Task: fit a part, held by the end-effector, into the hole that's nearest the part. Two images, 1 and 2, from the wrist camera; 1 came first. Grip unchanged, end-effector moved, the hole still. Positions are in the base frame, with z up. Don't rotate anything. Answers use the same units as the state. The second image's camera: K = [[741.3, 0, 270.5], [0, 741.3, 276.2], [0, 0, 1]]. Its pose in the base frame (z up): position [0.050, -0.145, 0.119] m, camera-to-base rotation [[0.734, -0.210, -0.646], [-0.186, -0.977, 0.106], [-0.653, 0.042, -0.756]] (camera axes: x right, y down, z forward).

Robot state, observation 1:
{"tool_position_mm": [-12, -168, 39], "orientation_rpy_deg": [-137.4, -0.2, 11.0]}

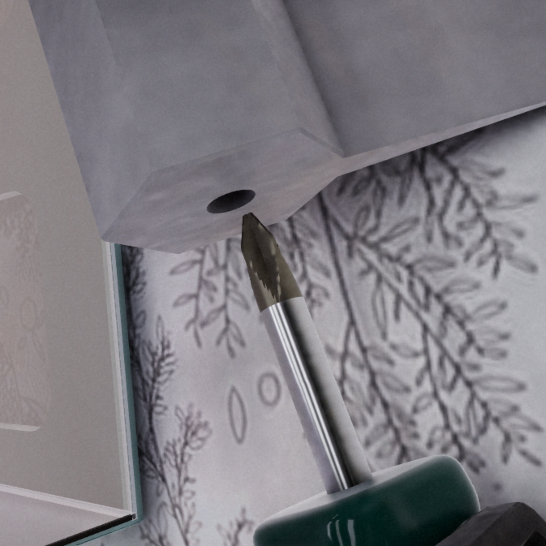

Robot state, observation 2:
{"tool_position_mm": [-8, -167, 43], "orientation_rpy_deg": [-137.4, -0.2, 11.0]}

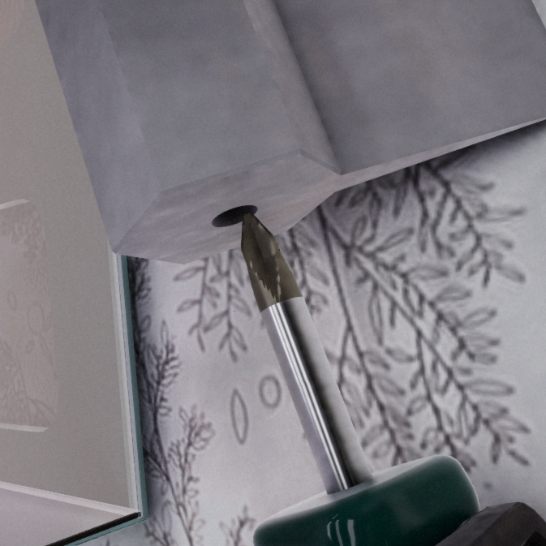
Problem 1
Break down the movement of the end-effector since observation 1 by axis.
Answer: [4, 1, 4]
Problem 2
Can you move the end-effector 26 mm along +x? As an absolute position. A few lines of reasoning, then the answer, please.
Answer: Now at [-8, -167, 43]
Move by [26, 0, 0]
x: -8 + 26 = 18
y: -167 + 0 = -167
z: 43 + 0 = 43
=> [18, -167, 43]
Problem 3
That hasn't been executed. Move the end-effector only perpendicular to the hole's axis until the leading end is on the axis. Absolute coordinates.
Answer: [-14, -168, 39]
